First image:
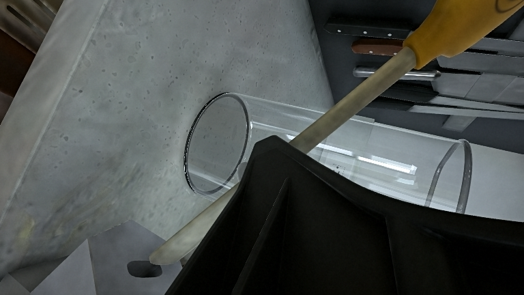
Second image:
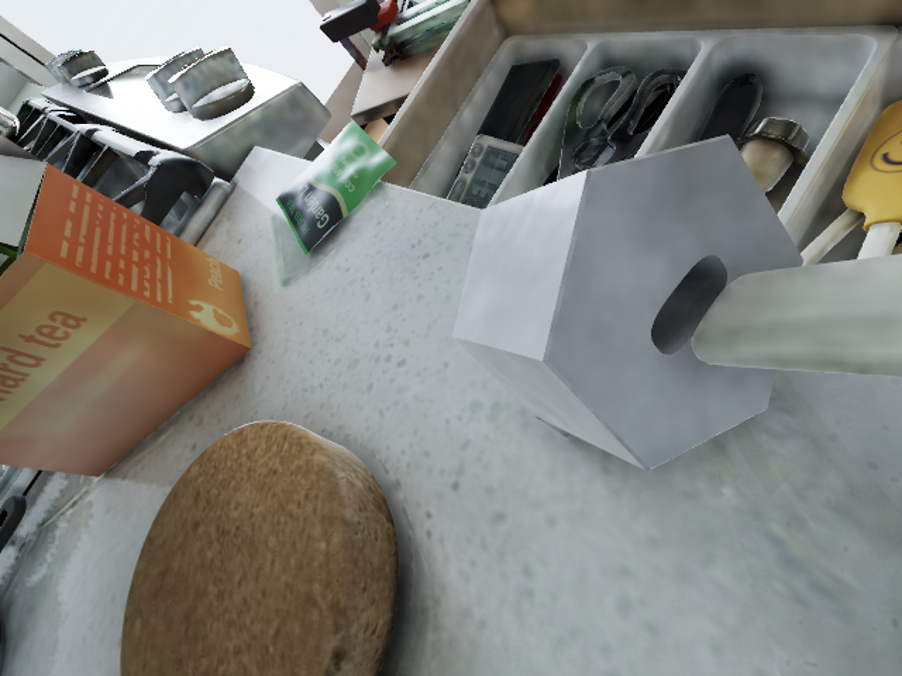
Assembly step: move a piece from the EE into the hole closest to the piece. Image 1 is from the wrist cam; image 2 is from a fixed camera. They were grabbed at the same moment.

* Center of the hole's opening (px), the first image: (145, 268)
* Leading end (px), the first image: (161, 260)
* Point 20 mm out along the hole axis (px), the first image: (173, 244)
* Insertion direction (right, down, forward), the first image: [-0.73, 0.67, 0.13]
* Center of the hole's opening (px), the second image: (690, 304)
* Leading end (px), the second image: (715, 318)
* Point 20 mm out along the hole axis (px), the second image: (807, 308)
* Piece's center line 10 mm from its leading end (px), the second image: (774, 316)
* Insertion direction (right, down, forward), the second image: [-0.35, -0.10, 0.93]
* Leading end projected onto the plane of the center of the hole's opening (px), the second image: (678, 315)
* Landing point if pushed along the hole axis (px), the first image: (151, 269)

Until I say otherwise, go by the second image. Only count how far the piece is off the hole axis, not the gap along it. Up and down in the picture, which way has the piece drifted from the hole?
Down

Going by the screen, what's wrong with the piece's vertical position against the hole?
It's low

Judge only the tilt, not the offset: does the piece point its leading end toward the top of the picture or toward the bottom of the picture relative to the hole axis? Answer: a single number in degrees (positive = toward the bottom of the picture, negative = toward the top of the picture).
5

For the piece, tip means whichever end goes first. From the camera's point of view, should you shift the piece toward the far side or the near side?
The far side

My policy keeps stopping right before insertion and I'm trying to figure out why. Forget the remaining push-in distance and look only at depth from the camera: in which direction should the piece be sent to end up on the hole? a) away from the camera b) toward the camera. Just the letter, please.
a

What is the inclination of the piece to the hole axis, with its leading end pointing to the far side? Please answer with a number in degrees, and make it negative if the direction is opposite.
1

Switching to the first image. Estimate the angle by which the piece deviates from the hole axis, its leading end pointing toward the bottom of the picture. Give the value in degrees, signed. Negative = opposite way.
-2

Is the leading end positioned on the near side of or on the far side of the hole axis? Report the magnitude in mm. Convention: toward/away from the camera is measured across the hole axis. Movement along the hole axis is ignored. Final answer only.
2.5 mm to the far side
